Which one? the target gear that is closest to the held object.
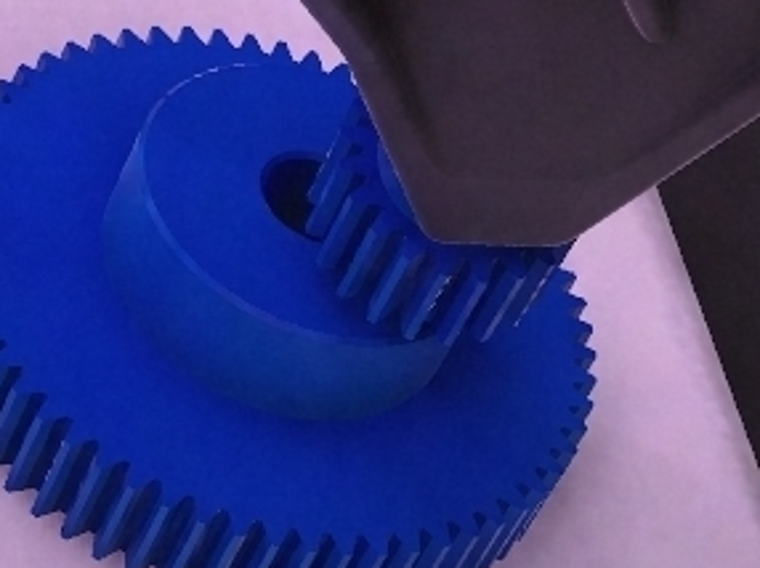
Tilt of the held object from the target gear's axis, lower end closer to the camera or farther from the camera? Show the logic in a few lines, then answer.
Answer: Lower end at (429, 234)
10 mm back along its center line: (463, 172)
If it were straight, that would be at (472, 157)
The difference has a component of 15.7 px closer to the camera
At about 7.67 px/mm, that's 15.7 / 7.67 = 2.0 mm
Its top leans asin(2.0 / 10) = 12° that way, so its lower end points farther from the camera
Answer: Farther
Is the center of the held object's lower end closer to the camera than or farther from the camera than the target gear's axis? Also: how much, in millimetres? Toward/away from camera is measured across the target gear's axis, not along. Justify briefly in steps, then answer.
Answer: Lower end at (429, 234), target gear at (319, 197)
Gap along the axis ≈ 5.2 mm
Pushed straight on, it lands at (407, 273)
Its miss has a component of 26.2 px closer to the camera
Scale that way ≈ 7.65 px/mm
Offset = 26.2 / 7.65 = 3.4 mm
Answer: Closer, 3.4 mm
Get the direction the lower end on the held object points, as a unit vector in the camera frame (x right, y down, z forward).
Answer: [-0.32, 0.52, 0.80]
